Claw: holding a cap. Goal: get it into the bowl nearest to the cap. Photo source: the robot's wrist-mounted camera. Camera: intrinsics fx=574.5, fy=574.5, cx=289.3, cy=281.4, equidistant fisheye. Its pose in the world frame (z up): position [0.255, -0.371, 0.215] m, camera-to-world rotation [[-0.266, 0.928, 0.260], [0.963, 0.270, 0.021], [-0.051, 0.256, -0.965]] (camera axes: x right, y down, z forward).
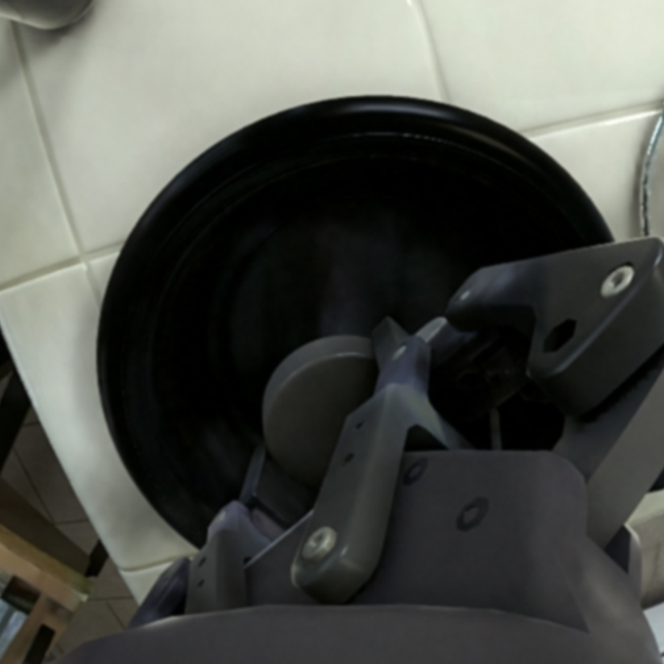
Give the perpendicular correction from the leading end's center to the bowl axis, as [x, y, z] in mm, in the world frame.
[-0.7, 13.3, 0.0]

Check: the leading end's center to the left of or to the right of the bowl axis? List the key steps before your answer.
Leading end at (340, 406), bowl at (381, 403)
Gap along the axis ≈ 8.0 mm
Pushed straight in, it lands at (339, 394)
Its miss has a component of 40.1 px to the left
Scale that way ≈ 3.26 px/mm
Offset = 40.1 / 3.26 = 12.3 mm
Answer: Left

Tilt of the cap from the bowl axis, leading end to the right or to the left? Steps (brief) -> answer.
Leading end at (340, 406)
10 mm back along its center line: (345, 423)
If it were straight, that would be at (341, 422)
The difference has a component of 3.9 px to the right
At about 3.61 px/mm, that's 3.9 / 3.61 = 1.1 mm
Its tail end leans asin(1.1 / 10) = 6° that way, so its leading end points to the left
Answer: Left

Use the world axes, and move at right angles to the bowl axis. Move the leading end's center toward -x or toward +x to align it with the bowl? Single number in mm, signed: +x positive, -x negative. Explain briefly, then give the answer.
Move to the right ≈ 12.3 mm, along [-0.43, 0.90, 0.00]
Move further from the camera ≈ 5.1 mm, along [0.90, 0.43, 0.00]
x: 12.3 × -0.43 + 5.1 × 0.9 = -0.7 mm
Answer: -0.7

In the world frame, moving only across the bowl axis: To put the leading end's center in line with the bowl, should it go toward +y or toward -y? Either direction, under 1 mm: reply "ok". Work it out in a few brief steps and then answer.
Move to the right ≈ 12.3 mm, along [-0.43, 0.90, 0.00]
Move further from the camera ≈ 5.1 mm, along [0.90, 0.43, 0.00]
y: 12.3 × 0.9 + 5.1 × 0.43 = 13.3 mm
Answer: +y

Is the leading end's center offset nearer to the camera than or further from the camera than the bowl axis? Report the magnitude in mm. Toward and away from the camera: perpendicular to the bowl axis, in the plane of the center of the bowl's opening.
5.1 mm nearer

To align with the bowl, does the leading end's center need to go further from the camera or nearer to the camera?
Further

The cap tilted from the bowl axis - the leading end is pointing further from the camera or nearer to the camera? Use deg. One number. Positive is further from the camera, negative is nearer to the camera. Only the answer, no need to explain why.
-2

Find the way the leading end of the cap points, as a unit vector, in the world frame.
[0.01, -0.11, -0.99]

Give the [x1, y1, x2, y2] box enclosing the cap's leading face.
[262, 334, 415, 469]

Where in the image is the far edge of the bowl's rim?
(400, 580)

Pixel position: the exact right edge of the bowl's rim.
(611, 360)

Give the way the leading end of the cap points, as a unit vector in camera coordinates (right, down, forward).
[-0.06, -0.27, 0.96]

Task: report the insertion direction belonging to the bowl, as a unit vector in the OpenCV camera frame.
[0.05, -0.26, 0.97]

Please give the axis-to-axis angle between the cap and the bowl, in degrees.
7

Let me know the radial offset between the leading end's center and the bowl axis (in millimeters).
13.3
